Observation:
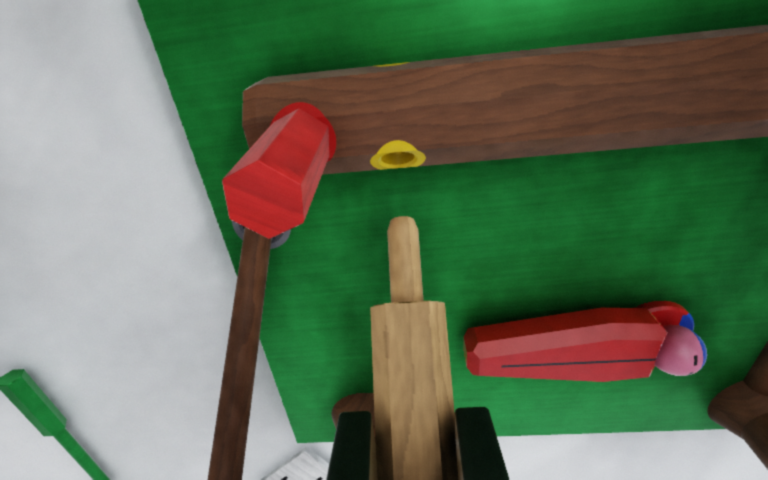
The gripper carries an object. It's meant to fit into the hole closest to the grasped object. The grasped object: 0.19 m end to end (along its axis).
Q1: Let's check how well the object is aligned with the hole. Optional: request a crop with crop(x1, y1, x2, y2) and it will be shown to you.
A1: crop(300, 100, 530, 330)
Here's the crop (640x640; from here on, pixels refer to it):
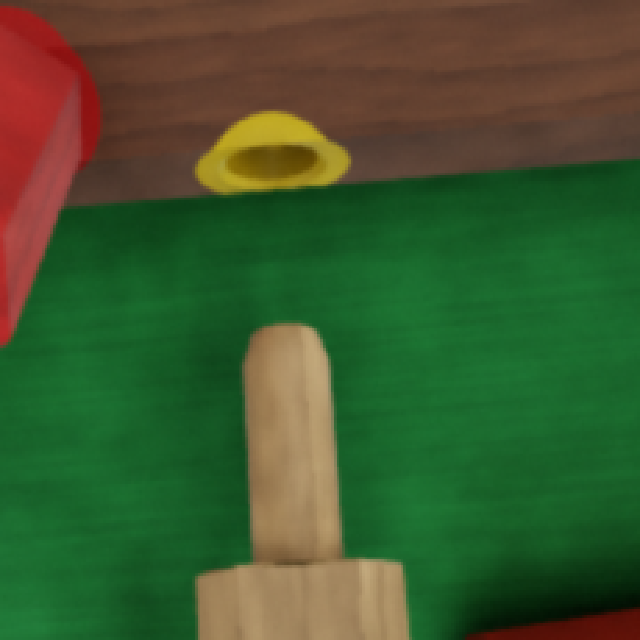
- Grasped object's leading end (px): (284, 332)
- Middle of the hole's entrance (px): (272, 167)
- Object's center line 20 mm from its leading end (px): (297, 546)
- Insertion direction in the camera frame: [-0.05, -0.98, 0.20]
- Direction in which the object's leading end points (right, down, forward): [-0.05, -0.96, 0.27]
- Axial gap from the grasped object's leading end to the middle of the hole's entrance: 13.9 mm
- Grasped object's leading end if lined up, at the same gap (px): (281, 315)
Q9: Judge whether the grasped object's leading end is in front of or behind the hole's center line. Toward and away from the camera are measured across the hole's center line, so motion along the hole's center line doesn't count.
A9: Behind
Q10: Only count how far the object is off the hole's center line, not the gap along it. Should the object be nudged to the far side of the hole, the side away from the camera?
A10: No
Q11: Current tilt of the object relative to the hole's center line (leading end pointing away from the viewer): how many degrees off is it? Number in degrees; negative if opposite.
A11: 4
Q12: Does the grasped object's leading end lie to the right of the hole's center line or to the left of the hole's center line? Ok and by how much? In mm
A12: Right, 0.1 mm
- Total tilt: 4°
